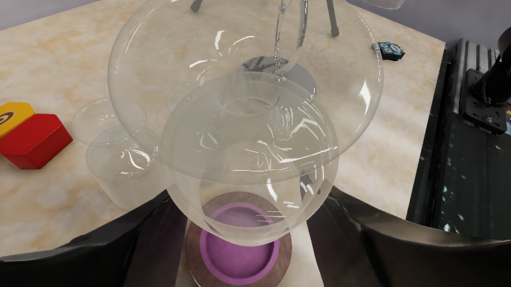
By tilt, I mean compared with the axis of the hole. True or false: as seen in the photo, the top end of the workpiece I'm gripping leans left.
True
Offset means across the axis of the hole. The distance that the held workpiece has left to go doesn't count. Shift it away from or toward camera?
Away
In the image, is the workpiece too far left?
Yes
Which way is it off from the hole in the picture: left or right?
Left
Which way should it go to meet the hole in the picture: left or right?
Right
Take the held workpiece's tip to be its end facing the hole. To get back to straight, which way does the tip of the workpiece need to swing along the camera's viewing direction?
Toward the camera
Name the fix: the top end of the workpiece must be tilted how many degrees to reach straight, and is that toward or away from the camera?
14 degrees away from the camera
